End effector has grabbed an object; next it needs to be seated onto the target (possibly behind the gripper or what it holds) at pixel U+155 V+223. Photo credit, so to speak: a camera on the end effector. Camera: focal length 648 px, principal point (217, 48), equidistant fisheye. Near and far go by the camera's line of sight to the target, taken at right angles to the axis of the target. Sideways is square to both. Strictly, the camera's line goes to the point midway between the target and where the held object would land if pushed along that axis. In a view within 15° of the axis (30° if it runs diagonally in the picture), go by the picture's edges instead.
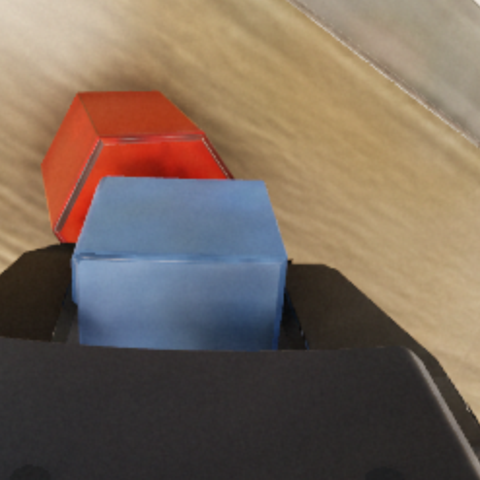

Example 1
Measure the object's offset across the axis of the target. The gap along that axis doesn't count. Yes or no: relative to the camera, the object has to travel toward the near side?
No
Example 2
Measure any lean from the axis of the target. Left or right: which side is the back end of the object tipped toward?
Left
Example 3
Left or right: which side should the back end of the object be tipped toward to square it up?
Right
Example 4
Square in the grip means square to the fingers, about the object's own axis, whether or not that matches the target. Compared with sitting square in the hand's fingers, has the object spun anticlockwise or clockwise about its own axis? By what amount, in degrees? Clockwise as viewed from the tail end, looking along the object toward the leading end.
0°
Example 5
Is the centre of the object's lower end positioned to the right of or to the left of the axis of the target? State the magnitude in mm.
right, 0.8 mm
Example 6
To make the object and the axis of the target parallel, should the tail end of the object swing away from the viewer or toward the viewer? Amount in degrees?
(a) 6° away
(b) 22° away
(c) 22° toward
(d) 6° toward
a
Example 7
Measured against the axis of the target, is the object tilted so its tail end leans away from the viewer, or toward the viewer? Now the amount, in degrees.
toward, 6°
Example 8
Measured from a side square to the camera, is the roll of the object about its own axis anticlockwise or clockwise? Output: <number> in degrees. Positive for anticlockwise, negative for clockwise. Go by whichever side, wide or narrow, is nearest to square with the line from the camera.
-1
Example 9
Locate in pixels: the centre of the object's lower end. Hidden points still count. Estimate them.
(178, 255)
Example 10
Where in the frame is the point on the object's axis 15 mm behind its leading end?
(178, 298)
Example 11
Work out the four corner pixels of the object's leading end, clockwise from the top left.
(98, 173), (264, 179), (252, 326), (101, 322)
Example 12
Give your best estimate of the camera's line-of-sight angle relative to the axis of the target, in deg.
27°
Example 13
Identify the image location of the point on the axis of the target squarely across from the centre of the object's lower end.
(178, 264)
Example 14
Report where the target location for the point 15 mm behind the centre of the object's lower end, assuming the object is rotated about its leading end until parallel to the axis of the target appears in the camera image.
(203, 297)
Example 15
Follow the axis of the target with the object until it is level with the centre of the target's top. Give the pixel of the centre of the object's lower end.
(155, 216)
